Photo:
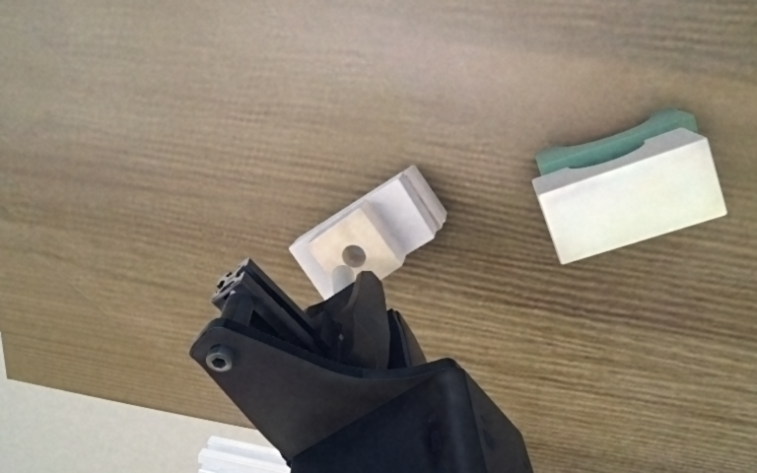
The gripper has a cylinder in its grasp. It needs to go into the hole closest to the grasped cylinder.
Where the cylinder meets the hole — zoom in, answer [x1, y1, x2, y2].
[300, 210, 400, 310]
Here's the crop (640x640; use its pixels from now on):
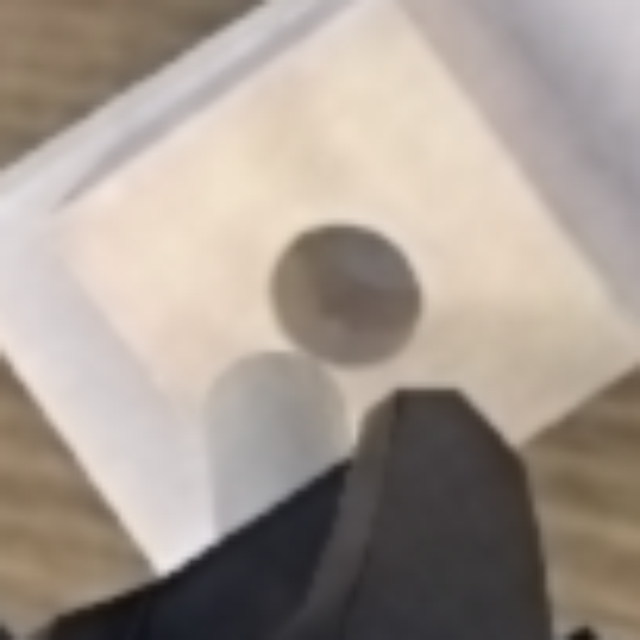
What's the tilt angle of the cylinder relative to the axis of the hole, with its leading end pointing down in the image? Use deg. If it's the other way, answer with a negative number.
-4
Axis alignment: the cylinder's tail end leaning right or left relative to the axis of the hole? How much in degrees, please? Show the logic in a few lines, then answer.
Leading end at (273,415)
10 mm back along its center line: (286,492)
If it were straight, that would be at (233,479)
The difference has a component of 50.7 px right
At about 16.89 px/mm, that's 50.7 / 16.89 = 3.0 mm
Its tail end leans asin(3.0 / 10) = 17° that way, so its leading end points left
Answer: 17 deg right
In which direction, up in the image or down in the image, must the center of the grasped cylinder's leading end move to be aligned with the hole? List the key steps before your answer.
Leading end at (273,415), hole at (345,297)
Gap along the axis ≈ 16.0 mm
Pushed straight in, it lands at (331,323)
Its miss has a component of 26.9 px down in the image
Scale that way ≈ 14.59 px/mm
Offset = 26.9 / 14.59 = 1.8 mm
Answer: up
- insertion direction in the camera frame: [0.17, -0.31, 0.94]
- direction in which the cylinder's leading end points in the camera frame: [-0.13, -0.38, 0.91]
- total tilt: 18 deg
